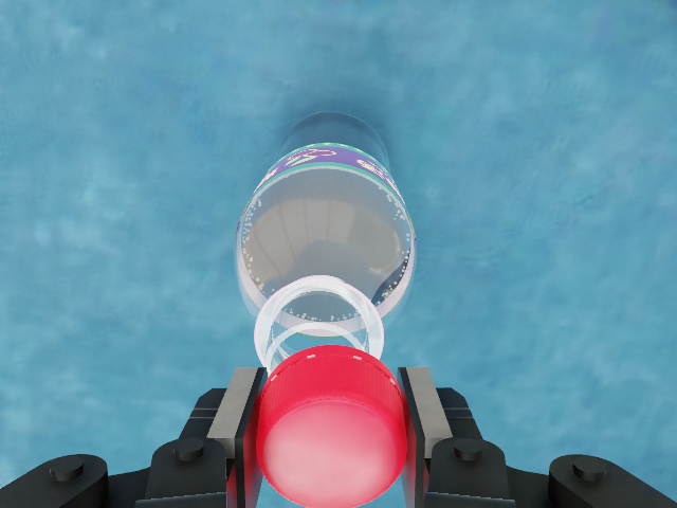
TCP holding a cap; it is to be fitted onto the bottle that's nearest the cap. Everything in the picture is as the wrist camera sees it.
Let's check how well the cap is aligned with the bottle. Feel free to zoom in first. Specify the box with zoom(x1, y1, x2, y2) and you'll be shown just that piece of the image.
zoom(150, 238, 420, 508)
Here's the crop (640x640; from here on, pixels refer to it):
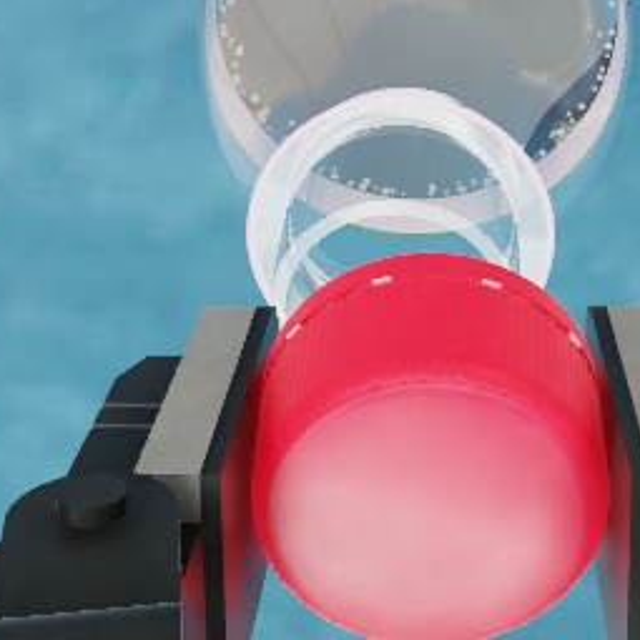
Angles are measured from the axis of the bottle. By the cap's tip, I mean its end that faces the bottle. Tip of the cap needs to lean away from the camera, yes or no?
Yes
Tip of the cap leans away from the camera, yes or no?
No
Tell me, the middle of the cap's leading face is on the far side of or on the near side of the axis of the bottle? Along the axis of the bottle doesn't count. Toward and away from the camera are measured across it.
Far side
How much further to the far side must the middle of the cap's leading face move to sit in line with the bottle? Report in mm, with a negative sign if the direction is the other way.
-1.9
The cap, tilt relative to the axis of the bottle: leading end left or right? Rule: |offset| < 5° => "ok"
ok
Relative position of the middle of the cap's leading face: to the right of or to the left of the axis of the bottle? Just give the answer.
Right
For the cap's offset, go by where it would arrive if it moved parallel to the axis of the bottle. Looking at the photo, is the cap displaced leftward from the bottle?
No
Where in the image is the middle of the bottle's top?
(395, 314)
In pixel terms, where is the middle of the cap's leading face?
(430, 395)
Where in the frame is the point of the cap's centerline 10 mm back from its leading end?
(430, 465)
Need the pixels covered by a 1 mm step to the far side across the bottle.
9.1
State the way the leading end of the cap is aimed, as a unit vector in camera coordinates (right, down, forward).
[-0.01, -0.40, 0.92]
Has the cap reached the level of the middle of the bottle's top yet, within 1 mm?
No
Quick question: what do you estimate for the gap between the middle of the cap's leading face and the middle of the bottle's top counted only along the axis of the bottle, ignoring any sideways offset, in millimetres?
11.2
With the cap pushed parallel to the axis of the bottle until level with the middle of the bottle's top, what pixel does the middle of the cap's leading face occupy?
(432, 334)
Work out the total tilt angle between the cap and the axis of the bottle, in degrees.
4
